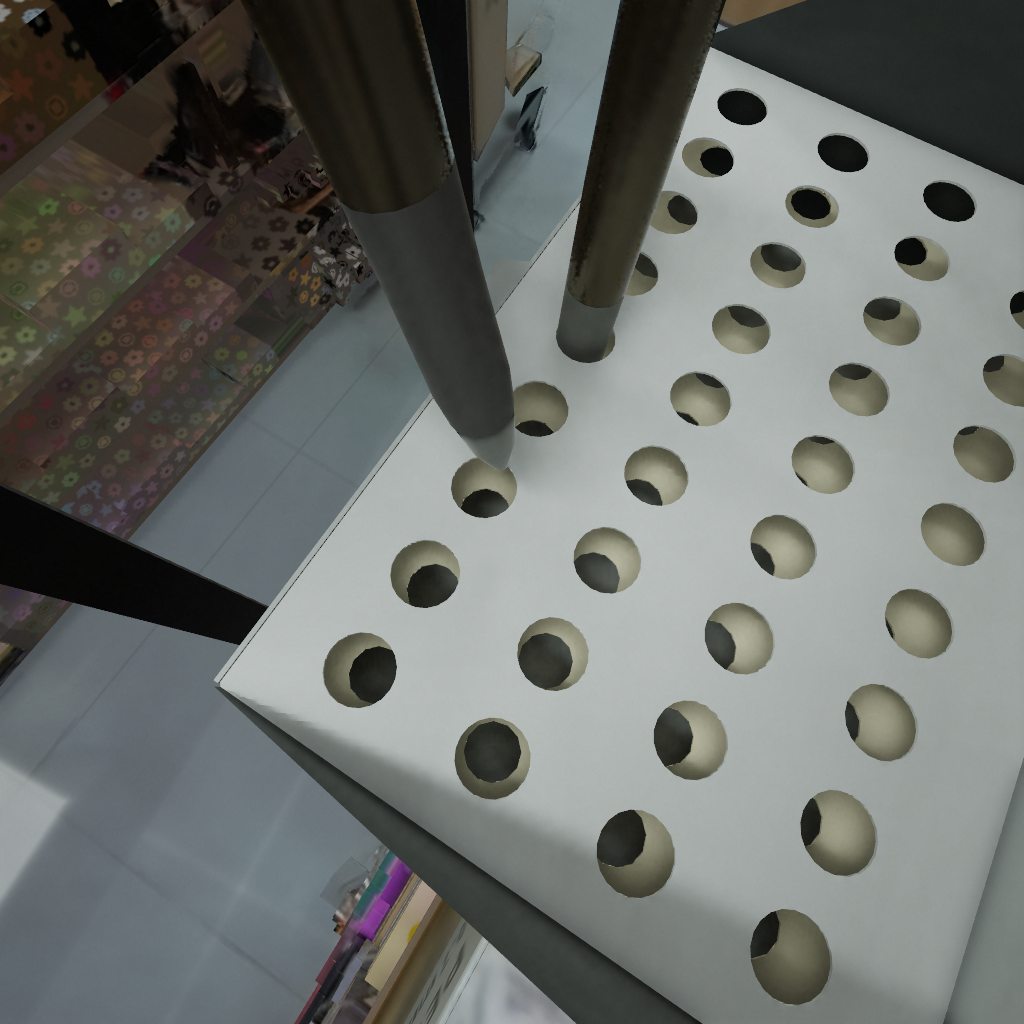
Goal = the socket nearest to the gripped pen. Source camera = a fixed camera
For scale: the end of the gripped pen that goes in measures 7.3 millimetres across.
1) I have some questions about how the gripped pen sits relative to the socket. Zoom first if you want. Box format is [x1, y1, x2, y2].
[390, 300, 680, 590]
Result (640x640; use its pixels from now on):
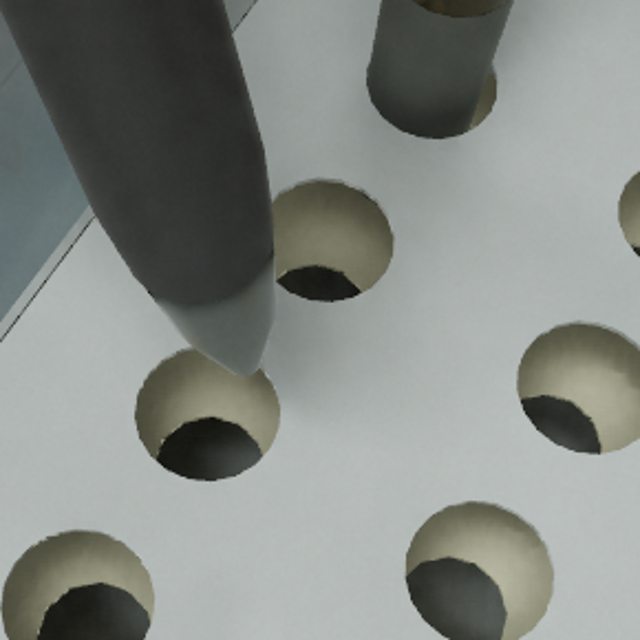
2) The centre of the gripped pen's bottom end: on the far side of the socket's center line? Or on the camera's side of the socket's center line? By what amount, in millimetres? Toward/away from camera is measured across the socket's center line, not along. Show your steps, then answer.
Leading end at [245, 362], socket at [207, 411]
Gap along the axis ≈ 11.7 mm
Pushed straight in, it lands at [242, 418]
Its miss has a component of 6.4 px towards the camera
Scale that way ≈ 11.45 px/mm
Offset = 6.4 / 11.45 = 0.6 mm
So: camera's side, 0.6 mm
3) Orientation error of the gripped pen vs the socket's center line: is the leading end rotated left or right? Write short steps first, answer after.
Leading end at [245, 362]
20 mm back along its center line: [182, 190]
If it were straight, that would be at [250, 229]
The difference has a component of 68.6 px left
At about 16.86 px/mm, that's 68.6 / 16.86 = 4.1 mm
Its upper end leans asin(4.1 / 20) = 12° that way, so its leading end points right
So: right
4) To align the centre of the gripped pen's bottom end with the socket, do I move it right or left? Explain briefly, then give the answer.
Leading end at [245, 362], socket at [207, 411]
Gap along the axis ≈ 11.7 mm
Pushed straight in, it lands at [242, 418]
Its miss has a component of 35.3 px right
Scale that way ≈ 12.23 px/mm
Offset = 35.3 / 12.23 = 2.9 mm
So: left
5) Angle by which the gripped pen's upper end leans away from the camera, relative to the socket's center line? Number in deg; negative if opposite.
9
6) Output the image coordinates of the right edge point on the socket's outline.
[280, 412]
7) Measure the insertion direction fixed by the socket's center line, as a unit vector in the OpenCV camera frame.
[-0.03, 0.31, 0.95]
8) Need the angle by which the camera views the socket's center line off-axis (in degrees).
21°
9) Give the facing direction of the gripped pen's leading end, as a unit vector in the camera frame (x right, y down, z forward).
[0.17, 0.44, 0.88]
